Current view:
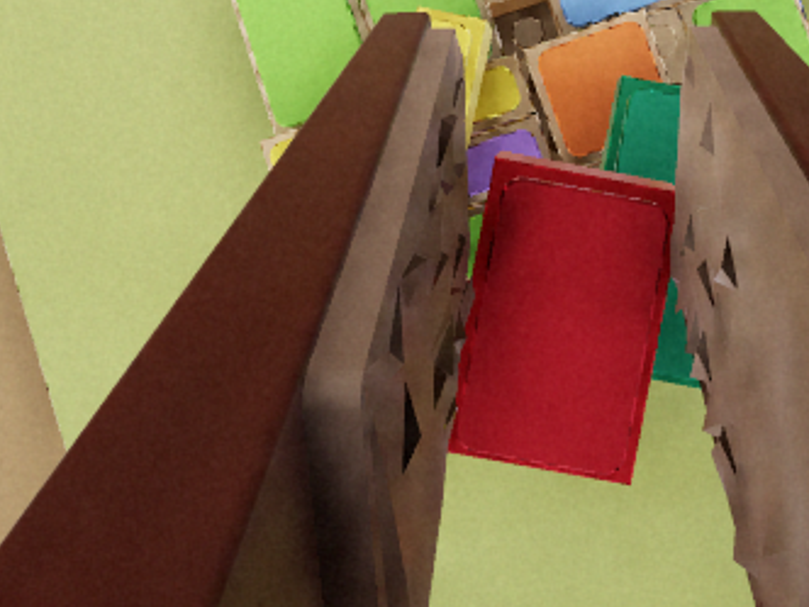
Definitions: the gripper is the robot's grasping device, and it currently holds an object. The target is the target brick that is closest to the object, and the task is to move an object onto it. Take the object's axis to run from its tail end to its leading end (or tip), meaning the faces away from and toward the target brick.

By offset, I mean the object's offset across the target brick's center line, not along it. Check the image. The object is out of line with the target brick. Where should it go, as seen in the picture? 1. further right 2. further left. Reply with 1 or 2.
1
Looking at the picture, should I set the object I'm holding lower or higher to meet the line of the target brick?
higher
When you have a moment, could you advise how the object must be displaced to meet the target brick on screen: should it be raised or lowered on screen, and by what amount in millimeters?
Raised, 4.4 mm
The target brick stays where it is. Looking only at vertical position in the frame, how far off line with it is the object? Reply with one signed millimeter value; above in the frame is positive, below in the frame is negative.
-4.4 mm
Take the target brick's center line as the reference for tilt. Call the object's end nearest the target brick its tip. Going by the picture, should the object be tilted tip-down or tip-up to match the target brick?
tip-down
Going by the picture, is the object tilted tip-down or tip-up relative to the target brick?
tip-up
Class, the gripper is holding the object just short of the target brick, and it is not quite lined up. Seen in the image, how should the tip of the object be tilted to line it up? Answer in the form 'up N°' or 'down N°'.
down 3°
